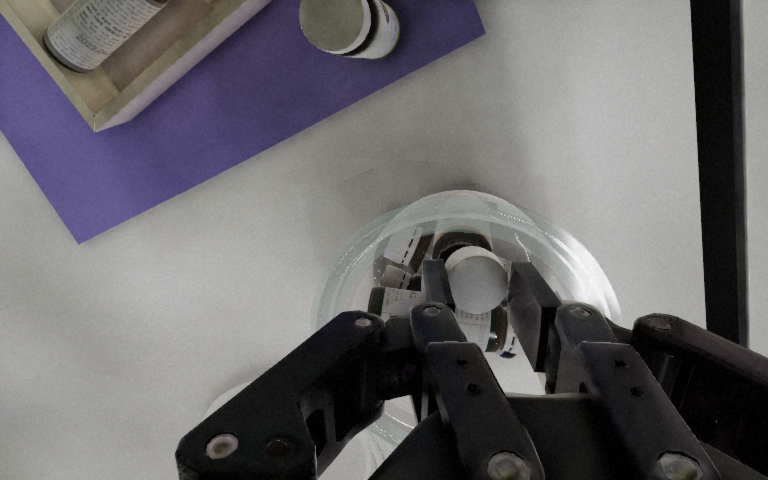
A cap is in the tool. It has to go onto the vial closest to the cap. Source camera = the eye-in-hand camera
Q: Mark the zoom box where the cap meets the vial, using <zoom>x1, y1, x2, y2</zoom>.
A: <zoom>400, 180, 530, 310</zoom>
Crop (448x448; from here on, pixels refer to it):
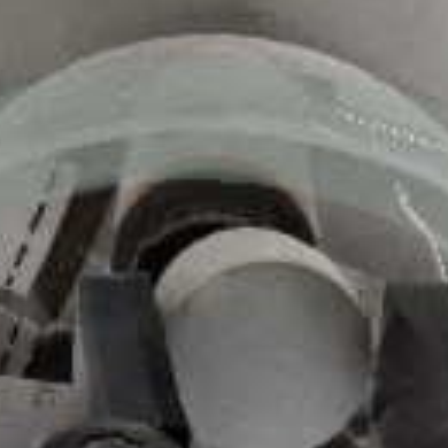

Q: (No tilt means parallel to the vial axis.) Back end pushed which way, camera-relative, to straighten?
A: Away from the camera.

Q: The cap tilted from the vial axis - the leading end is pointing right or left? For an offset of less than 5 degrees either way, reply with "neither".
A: Left

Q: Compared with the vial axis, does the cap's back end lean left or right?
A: Right

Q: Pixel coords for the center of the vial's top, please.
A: (213, 299)

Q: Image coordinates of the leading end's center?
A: (245, 320)

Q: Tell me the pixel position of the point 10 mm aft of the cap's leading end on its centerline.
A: (260, 351)

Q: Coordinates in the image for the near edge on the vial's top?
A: (213, 220)

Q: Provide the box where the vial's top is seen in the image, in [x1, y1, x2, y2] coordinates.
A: [130, 222, 297, 374]

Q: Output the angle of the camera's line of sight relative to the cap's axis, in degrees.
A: 20 degrees

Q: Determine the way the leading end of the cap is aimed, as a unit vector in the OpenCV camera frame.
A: [0.02, -0.24, 0.97]

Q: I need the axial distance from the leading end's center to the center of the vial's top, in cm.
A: 0.4 cm

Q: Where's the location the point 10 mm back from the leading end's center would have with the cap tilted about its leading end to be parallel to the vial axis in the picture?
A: (246, 361)

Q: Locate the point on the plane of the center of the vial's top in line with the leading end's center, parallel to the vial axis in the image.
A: (244, 304)

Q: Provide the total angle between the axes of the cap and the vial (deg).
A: 10 degrees
